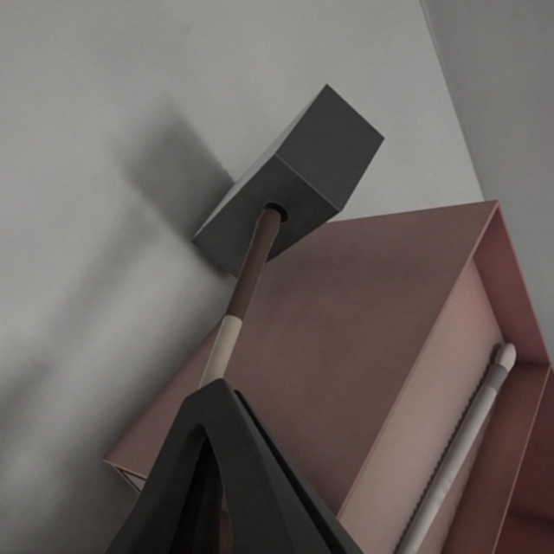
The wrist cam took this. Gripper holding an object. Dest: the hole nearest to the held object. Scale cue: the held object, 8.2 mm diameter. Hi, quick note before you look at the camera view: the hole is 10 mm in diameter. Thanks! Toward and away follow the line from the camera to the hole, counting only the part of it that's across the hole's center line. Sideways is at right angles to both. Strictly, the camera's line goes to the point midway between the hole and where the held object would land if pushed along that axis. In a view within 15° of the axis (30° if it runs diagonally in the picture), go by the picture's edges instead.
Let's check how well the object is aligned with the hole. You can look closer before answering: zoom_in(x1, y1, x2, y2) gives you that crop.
zoom_in(190, 180, 320, 310)
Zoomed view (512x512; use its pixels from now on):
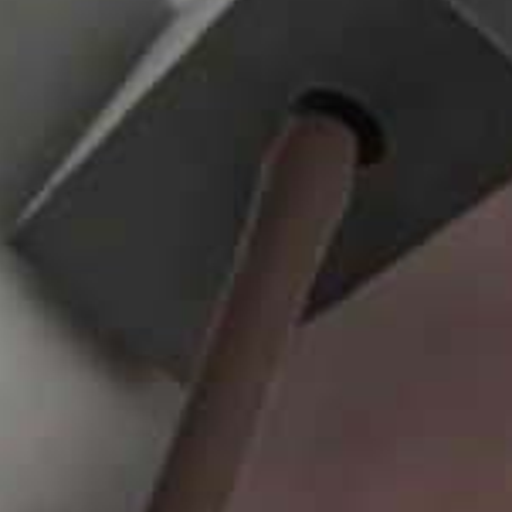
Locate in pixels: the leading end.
(322, 137)
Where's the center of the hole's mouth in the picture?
(340, 128)
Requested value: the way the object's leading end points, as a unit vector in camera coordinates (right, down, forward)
[0.27, -0.80, 0.53]
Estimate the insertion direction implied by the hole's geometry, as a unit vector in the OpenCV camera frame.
[0.45, -0.73, 0.51]
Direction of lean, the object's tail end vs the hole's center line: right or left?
right
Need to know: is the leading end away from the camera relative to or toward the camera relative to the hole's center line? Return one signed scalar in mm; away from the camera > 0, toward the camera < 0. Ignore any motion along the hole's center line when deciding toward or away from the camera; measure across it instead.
-3
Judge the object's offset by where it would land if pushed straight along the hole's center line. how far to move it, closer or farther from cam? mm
farther, 3 mm
